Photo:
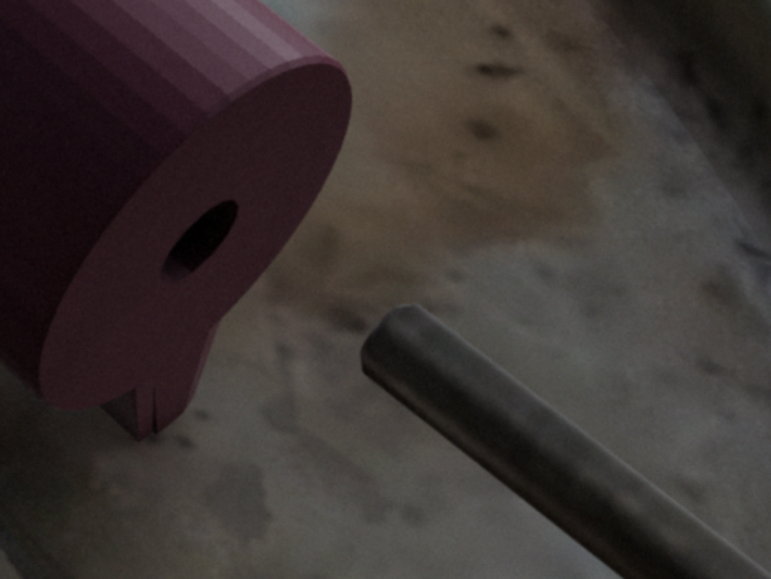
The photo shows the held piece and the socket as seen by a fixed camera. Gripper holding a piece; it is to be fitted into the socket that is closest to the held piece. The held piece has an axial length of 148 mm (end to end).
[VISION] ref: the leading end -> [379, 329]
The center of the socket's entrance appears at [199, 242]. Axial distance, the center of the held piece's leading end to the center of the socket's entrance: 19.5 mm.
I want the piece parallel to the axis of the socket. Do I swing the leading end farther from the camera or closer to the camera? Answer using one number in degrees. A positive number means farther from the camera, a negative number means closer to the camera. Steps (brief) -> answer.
If it were straight, the piece would be seen about 75° from end-on
It's seen about 79° from end-on
Its back end leans 79 - 75 = 4° farther from the camera, so its leading end points closer to the camera
Answer: 4
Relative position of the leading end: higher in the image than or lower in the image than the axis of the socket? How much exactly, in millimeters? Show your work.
Leading end at [379, 329], socket at [199, 242]
Gap along the axis ≈ 19.5 mm
Pushed straight in, it lands at [214, 189]
Its miss has a component of 49.7 px up in the image
Scale that way ≈ 11.13 px/mm
Offset = 49.7 / 11.13 = 4.5 mm
Answer: 4.5 mm higher
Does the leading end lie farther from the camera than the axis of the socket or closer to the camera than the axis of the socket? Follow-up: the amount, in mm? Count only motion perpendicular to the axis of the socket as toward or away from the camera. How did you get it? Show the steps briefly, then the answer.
Leading end at [379, 329], socket at [199, 242]
Gap along the axis ≈ 19.5 mm
Pushed straight in, it lands at [214, 189]
Its miss has a component of 23.8 px closer to the camera
Scale that way ≈ 3.79 px/mm
Offset = 23.8 / 3.79 = 6.3 mm
Answer: 6.3 mm closer
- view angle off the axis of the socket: 70°
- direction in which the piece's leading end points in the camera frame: [-0.69, -0.61, 0.38]
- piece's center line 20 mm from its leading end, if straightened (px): [564, 486]
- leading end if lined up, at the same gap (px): [358, 380]
